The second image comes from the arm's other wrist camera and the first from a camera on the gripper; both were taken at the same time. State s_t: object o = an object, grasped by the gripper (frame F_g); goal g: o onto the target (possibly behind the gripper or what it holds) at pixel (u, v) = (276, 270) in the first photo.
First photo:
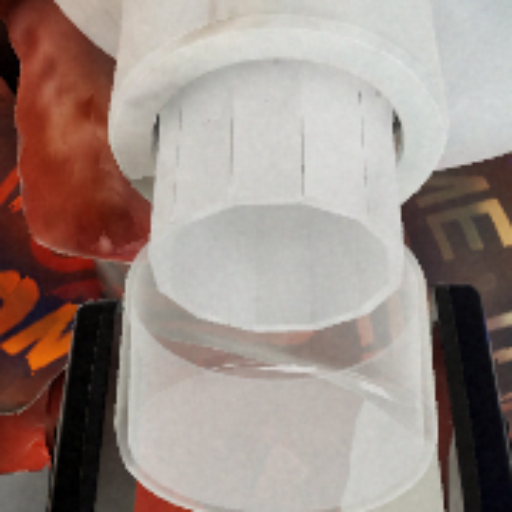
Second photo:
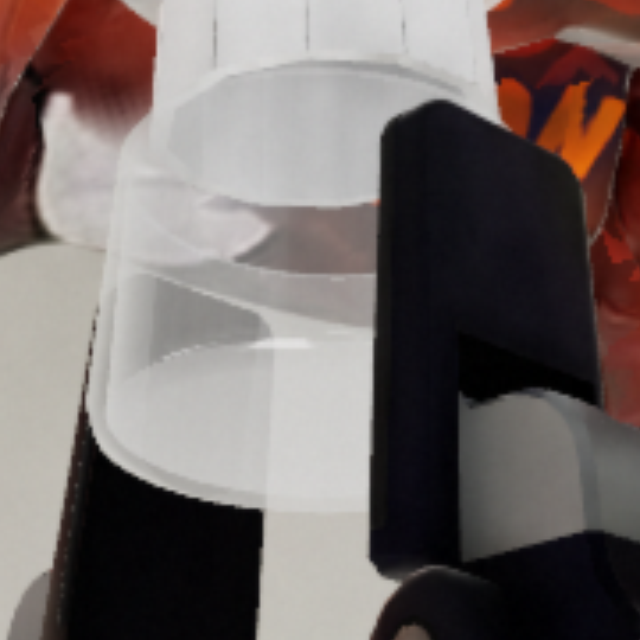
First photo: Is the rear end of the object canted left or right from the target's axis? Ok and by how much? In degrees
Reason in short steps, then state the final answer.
Leading end at (273, 300)
20 mm back along its center line: (275, 415)
If it were straight, that would be at (273, 422)
The difference has a component of 2.0 px right
At about 7.15 px/mm, that's 2.0 / 7.15 = 0.3 mm
Its rear end leans asin(0.3 / 20) = 1° that way, so its leading end points left
Answer: right, 1°
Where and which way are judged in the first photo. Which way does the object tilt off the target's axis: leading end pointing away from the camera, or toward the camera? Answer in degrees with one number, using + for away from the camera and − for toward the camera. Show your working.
Leading end at (273, 300)
20 mm back along its center line: (275, 415)
If it were straight, that would be at (273, 422)
The difference has a component of 6.4 px toward the camera
At about 3.0 px/mm, that's 6.4 / 3.0 = 2.1 mm
Its rear end leans asin(2.1 / 20) = 6° that way, so its leading end points away from the camera
Answer: 6
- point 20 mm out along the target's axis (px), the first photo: (276, 387)
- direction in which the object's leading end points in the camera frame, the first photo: [0.06, -0.72, 0.69]
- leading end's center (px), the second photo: (326, 183)
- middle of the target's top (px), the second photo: (325, 136)
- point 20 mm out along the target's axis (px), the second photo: (330, 322)
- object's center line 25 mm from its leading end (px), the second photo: (316, 427)
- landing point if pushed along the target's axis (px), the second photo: (324, 138)
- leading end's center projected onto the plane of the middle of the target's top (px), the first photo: (273, 271)
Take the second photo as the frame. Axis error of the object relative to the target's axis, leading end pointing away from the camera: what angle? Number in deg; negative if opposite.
5
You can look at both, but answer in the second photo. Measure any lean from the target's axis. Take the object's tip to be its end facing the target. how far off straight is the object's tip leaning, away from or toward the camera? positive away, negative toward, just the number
+5°
